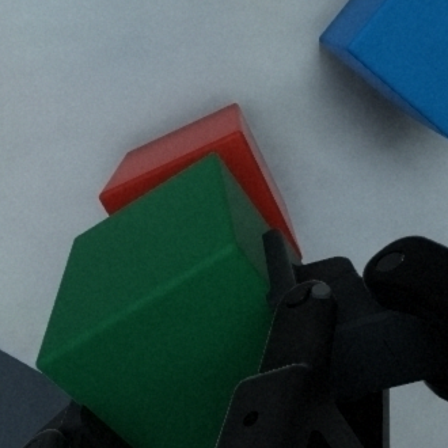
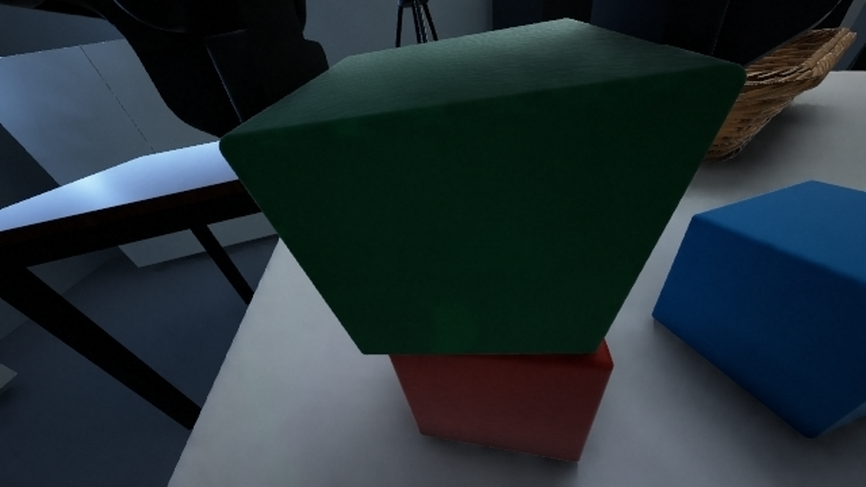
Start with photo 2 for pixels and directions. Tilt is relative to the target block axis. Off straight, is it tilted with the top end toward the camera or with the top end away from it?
Top toward
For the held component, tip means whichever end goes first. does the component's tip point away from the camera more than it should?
yes
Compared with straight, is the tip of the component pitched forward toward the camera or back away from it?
The tip is pitched back away from the camera.
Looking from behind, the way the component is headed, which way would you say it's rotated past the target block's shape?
Counterclockwise.
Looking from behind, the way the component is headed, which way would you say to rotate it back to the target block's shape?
Clockwise.
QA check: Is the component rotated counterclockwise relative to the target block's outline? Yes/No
Yes
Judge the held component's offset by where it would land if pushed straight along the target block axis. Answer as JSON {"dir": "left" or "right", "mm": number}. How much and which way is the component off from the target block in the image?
{"dir": "left", "mm": 6.1}
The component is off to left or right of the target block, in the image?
Left
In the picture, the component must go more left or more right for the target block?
More right
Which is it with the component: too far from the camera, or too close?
Too close to the camera, 1.5 mm.
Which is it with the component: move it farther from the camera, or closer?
Move it farther from the camera, 1.5 mm.
